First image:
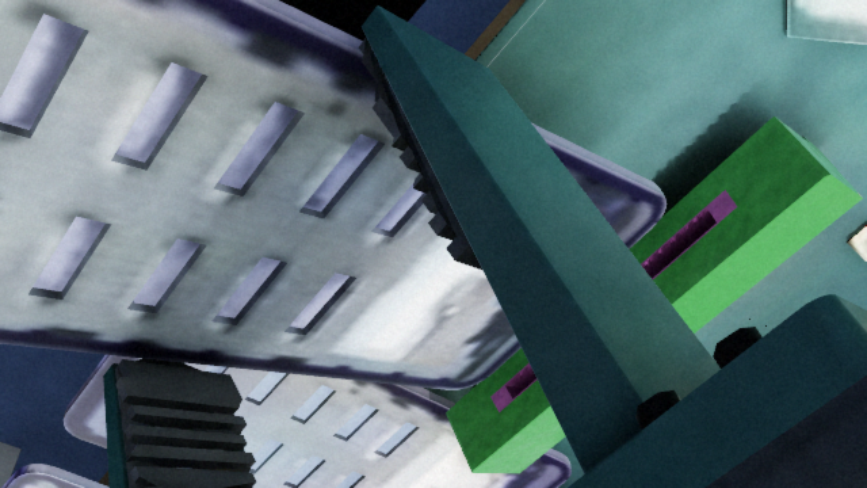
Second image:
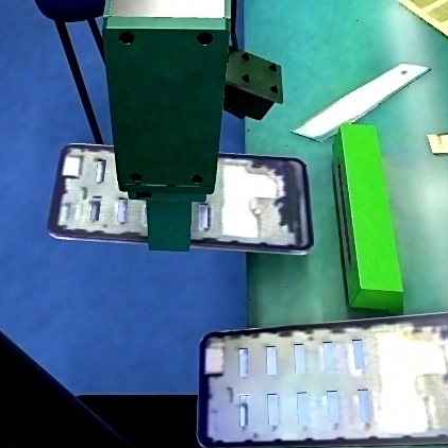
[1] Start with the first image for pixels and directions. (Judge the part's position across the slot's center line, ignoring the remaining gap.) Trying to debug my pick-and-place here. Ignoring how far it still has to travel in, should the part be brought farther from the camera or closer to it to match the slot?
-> Farther
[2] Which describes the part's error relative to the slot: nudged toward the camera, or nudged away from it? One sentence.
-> It's nudged toward the camera.
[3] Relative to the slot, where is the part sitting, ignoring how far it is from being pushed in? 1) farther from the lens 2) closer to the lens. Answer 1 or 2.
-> 2
